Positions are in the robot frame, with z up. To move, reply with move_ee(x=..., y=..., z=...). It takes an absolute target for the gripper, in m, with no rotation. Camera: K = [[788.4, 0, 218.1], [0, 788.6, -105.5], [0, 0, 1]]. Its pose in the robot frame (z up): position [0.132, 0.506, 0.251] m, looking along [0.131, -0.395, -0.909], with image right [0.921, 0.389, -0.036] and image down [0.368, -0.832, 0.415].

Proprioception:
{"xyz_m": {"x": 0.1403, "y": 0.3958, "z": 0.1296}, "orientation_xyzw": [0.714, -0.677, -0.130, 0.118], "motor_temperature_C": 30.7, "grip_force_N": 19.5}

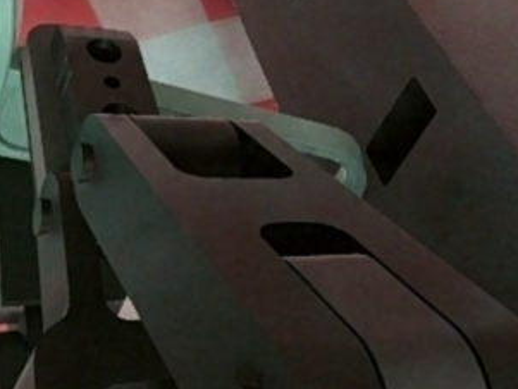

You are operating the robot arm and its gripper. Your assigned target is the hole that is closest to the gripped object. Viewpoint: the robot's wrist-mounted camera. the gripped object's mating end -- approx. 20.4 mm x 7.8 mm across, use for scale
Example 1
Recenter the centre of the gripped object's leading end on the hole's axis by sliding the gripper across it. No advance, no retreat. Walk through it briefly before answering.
Now at {"x": 0.1403, "y": 0.3958, "z": 0.1296}
Move by {"x": -0.0025, "y": 0.0081, "z": -0.0077}
x: 0.1403 - 0.0025 = 0.1378
y: 0.3958 + 0.0081 = 0.4039
z: 0.1296 - 0.0077 = 0.1219
Answer: move_ee(x=0.1378, y=0.4039, z=0.1219)

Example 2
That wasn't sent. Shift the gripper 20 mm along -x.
move_ee(x=0.1203, y=0.3958, z=0.1296)

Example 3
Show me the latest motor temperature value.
30.7 C
